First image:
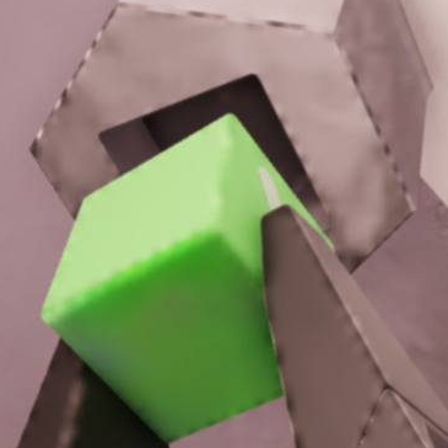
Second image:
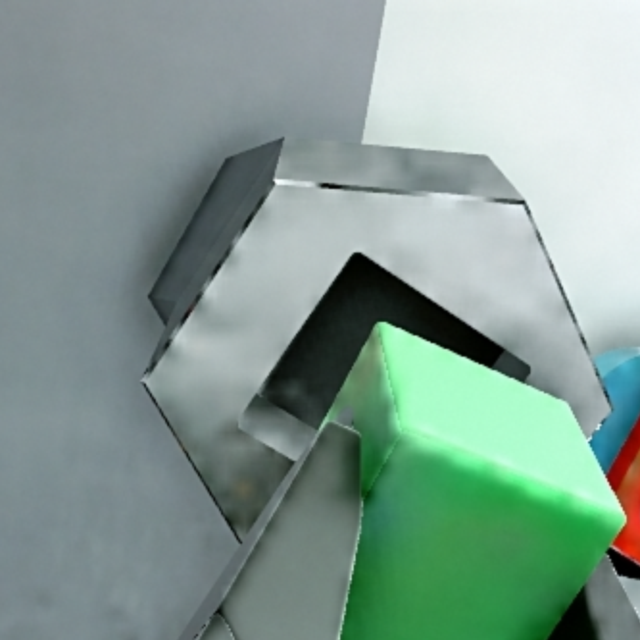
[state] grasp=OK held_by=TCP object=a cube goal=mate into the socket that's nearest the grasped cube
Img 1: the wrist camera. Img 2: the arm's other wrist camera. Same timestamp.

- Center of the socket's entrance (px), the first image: (214, 180)
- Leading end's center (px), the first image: (209, 222)
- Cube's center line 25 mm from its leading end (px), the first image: (188, 335)
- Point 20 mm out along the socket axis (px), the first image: (184, 250)
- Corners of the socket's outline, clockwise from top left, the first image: (95, 133), (255, 71), (334, 227), (179, 272)
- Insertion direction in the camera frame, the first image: [0.24, -0.57, 0.79]
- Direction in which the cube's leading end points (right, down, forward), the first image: [0.12, -0.58, 0.80]
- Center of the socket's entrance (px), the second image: (385, 396)
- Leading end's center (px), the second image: (425, 450)
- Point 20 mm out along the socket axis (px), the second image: (392, 453)
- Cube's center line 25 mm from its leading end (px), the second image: (455, 566)
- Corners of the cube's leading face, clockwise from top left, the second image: (377, 316), (570, 402), (466, 567), (279, 498)
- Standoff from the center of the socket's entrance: 16.6 mm
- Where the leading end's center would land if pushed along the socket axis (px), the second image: (415, 403)
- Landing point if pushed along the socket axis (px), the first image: (232, 165)
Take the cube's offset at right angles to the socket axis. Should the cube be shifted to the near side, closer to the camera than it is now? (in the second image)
Yes
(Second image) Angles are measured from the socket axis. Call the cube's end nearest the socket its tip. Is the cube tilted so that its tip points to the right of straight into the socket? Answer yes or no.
no
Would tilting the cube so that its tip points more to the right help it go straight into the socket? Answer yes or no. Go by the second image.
yes
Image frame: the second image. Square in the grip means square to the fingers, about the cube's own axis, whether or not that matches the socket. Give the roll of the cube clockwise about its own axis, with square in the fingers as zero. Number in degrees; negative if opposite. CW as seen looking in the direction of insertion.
-1
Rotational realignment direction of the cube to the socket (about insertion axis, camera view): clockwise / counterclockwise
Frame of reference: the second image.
clockwise
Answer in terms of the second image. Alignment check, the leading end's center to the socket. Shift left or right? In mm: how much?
Left, 4.0 mm
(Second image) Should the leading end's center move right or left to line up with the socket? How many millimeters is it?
Left, 4.0 mm
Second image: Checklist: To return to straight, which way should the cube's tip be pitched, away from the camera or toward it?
The tip should be pitched 7° away from the camera.
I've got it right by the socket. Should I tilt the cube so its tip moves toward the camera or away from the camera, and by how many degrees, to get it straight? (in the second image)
Tip away from the camera, 7°
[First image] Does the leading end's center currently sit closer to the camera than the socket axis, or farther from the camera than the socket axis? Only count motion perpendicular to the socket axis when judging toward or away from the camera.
Closer
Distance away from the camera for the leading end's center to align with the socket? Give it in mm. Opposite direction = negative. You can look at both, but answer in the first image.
4.0
